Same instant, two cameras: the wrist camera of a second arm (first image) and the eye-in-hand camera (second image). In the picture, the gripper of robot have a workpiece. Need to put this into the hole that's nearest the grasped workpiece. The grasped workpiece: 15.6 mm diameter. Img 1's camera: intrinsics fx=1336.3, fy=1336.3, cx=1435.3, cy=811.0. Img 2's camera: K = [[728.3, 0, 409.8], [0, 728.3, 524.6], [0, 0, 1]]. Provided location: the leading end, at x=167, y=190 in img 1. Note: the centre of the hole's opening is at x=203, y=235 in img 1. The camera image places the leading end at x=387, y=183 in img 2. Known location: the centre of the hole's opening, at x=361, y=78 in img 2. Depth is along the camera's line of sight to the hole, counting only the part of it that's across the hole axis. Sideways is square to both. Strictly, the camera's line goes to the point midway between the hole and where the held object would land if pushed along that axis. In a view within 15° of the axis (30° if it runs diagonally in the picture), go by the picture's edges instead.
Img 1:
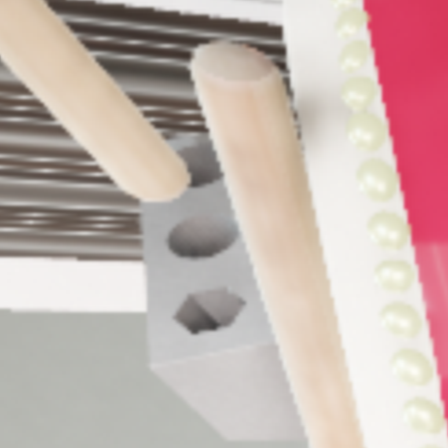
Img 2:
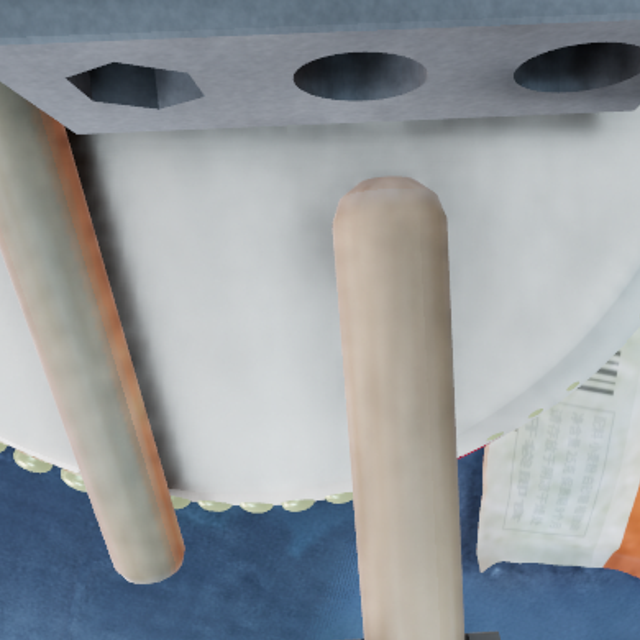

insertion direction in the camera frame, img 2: [-0.05, -0.97, -0.24]
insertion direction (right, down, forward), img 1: [-0.09, 0.42, 0.90]

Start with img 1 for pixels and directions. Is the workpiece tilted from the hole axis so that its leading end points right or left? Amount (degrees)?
0°
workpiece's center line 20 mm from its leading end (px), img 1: x=107, y=124
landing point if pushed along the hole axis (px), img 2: x=382, y=77

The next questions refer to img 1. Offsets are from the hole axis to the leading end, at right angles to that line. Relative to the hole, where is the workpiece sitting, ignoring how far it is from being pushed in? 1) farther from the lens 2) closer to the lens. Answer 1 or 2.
1

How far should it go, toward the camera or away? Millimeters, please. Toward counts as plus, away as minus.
+2.6 mm
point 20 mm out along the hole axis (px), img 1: x=147, y=174
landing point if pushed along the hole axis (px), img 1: x=201, y=229
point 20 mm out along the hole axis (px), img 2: x=370, y=241
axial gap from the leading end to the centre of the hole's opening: 12.8 mm

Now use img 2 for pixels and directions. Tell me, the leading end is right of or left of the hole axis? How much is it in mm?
2.8 mm right

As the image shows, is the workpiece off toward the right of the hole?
Yes
